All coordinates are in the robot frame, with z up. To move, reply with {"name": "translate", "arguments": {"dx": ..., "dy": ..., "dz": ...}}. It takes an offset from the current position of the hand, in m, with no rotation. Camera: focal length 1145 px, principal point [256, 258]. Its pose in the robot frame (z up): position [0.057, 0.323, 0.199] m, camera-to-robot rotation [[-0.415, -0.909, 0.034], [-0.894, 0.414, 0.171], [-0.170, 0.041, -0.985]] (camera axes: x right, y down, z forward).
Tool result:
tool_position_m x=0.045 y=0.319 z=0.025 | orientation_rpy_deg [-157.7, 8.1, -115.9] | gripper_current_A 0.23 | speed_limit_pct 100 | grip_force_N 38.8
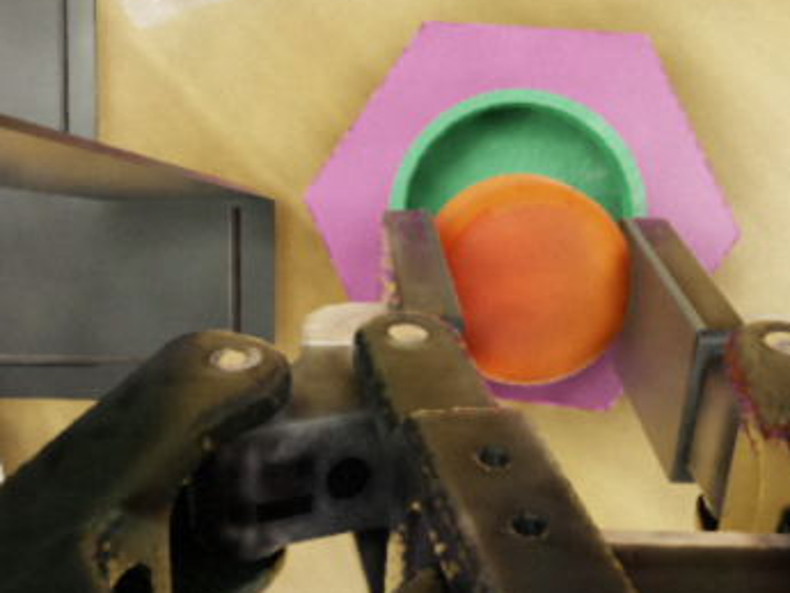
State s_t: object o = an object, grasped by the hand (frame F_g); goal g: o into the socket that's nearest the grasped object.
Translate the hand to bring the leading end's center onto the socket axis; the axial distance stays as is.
{"name": "translate", "arguments": {"dx": 0.007, "dy": -0.004, "dz": 0.000}}
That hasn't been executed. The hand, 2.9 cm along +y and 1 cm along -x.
{"name": "translate", "arguments": {"dx": -0.010, "dy": 0.029, "dz": 0.000}}
